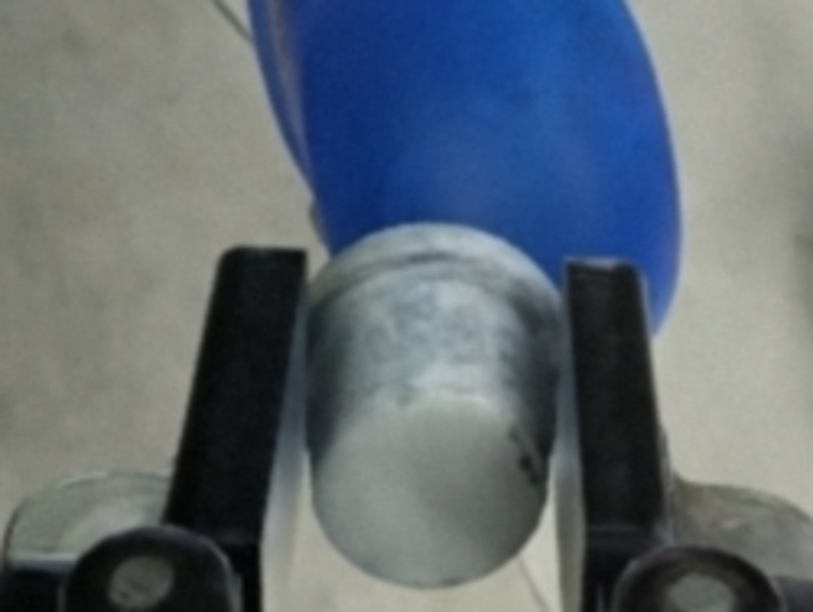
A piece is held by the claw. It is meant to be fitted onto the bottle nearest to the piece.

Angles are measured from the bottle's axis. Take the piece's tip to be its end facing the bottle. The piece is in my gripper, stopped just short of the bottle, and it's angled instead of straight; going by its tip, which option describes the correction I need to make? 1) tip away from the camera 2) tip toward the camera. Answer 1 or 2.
1
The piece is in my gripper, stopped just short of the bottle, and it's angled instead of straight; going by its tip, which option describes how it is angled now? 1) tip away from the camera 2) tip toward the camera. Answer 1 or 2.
2
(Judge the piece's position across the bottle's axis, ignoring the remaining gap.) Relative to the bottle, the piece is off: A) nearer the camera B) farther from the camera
A
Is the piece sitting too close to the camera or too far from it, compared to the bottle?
Too close
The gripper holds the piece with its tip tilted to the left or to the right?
The tip is tilted to the right.
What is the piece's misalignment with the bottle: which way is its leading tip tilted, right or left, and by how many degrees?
Right, 7 degrees
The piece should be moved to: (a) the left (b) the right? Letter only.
b
